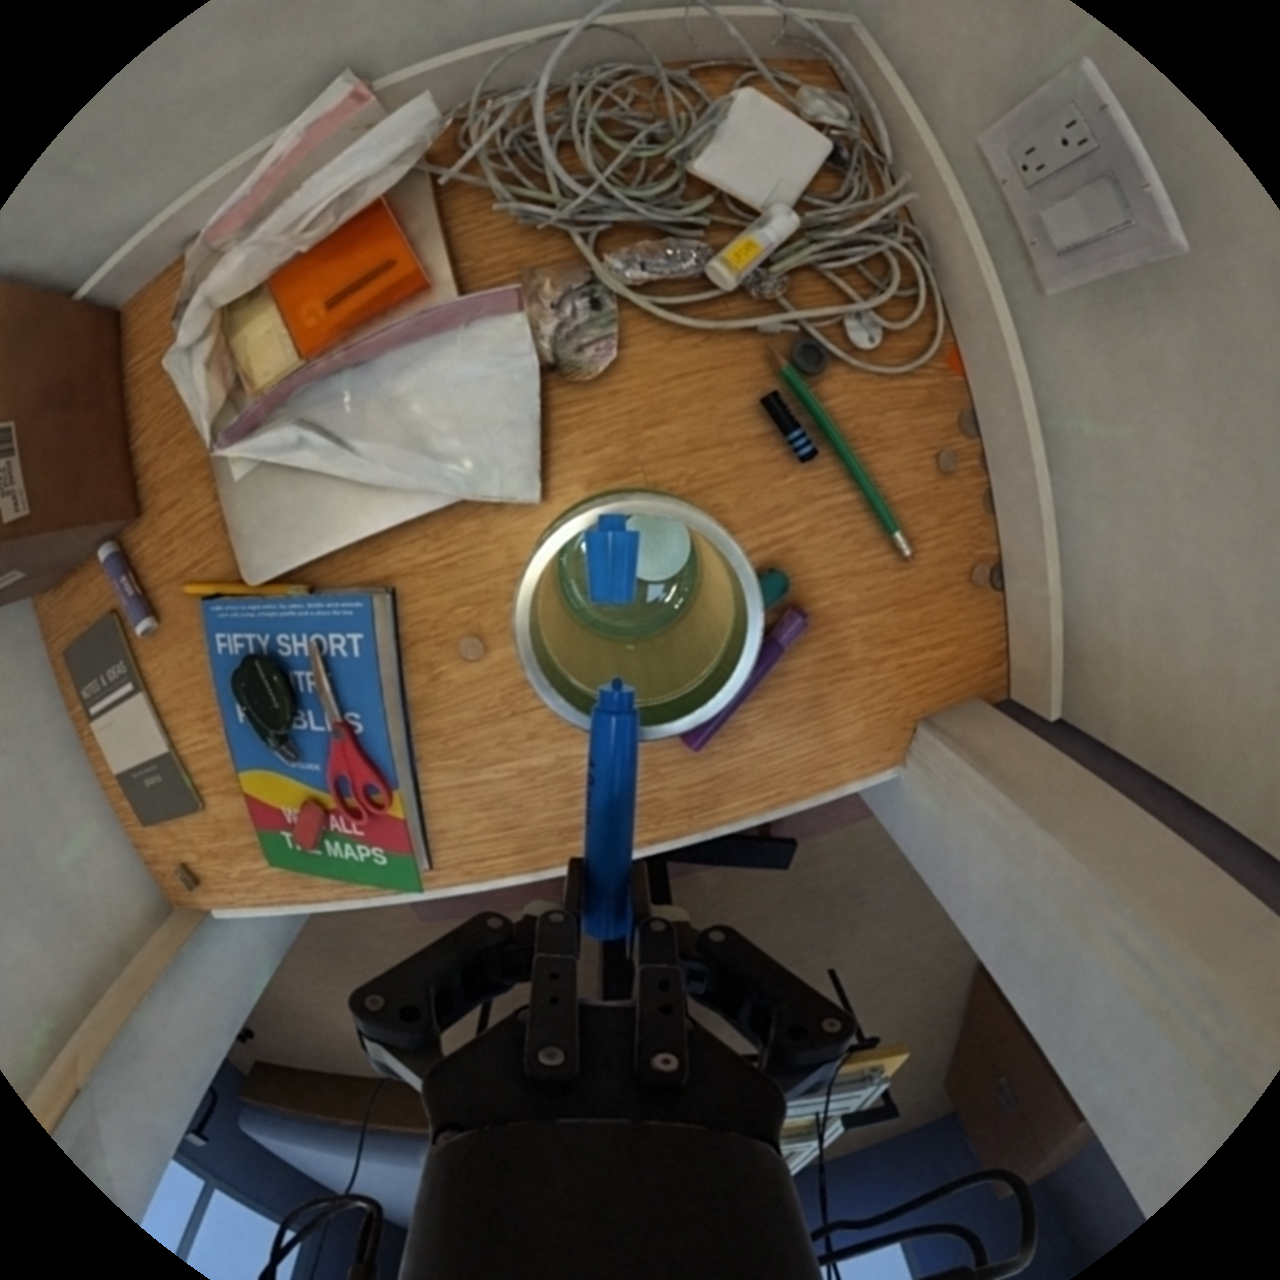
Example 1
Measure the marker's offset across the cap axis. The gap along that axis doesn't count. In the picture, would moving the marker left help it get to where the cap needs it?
Yes
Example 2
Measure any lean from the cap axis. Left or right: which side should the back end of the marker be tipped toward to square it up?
Right
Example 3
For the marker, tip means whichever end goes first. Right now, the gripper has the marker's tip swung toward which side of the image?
Right
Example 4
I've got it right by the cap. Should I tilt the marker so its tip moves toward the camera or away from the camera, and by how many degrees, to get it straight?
Tip toward the camera, 4°
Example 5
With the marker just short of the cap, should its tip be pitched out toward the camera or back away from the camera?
Out toward the camera
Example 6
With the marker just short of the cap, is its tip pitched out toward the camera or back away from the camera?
Back away from the camera
